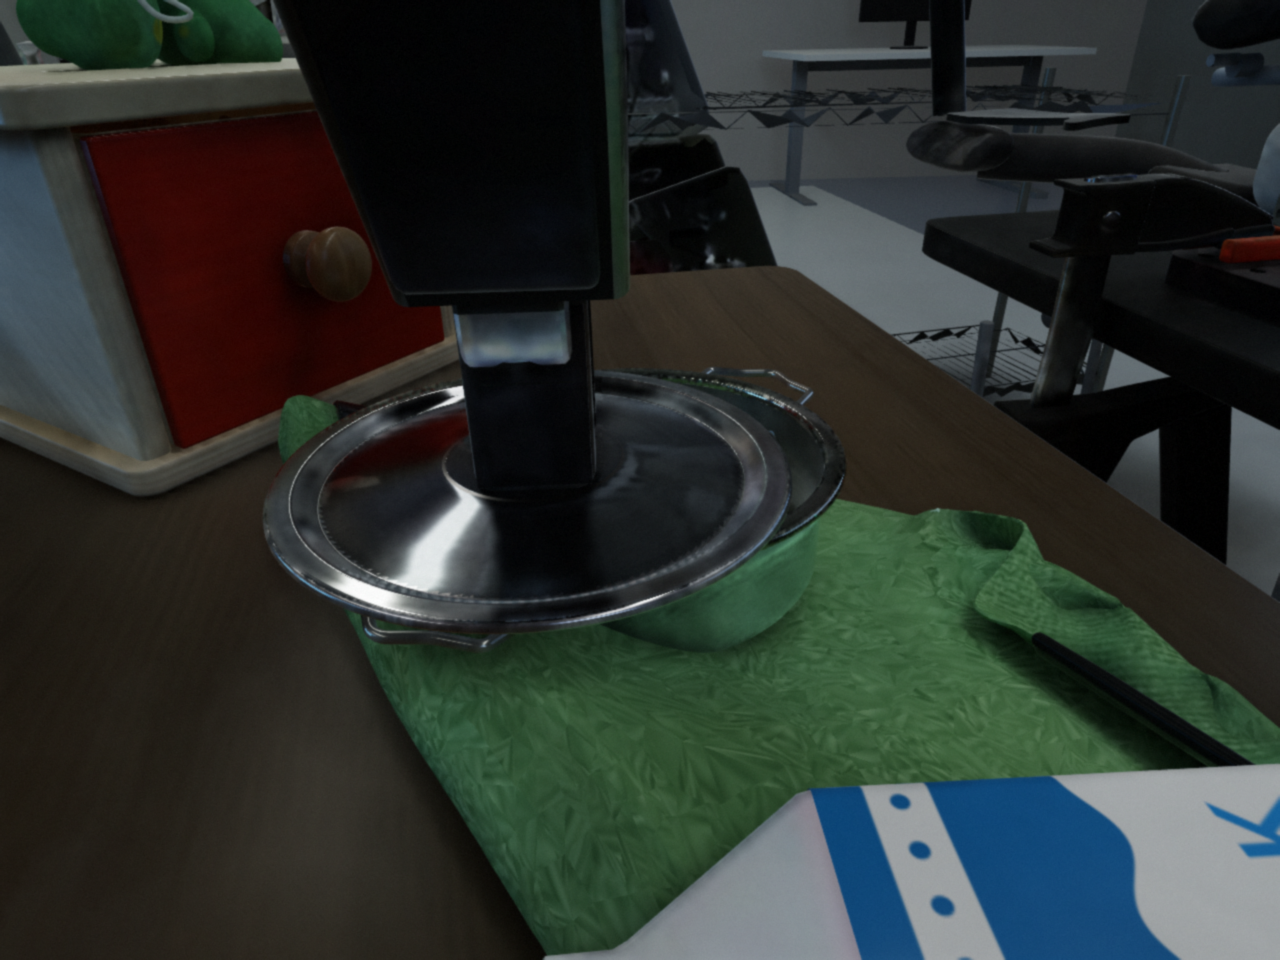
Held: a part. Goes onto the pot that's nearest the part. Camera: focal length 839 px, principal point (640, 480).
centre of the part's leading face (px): (535, 475)
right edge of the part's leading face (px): (784, 463)
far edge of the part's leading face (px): (540, 378)
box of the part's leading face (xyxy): [265, 378, 791, 640]
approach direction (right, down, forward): [0.02, 0.88, 0.48]
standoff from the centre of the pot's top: 7 mm
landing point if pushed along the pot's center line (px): (538, 504)
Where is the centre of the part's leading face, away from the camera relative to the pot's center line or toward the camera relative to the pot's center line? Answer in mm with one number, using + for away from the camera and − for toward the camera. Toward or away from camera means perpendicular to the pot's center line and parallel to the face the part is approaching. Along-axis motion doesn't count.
-25
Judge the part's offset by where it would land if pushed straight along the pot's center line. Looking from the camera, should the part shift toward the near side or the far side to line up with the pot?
Far side
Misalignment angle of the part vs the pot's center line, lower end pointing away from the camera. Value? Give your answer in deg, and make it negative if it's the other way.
0.6
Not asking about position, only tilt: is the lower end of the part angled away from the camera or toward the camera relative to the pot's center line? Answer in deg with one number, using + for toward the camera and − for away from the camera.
-0.6
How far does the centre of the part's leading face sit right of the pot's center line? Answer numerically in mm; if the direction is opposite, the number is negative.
-20
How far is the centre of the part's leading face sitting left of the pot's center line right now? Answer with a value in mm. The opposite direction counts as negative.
20
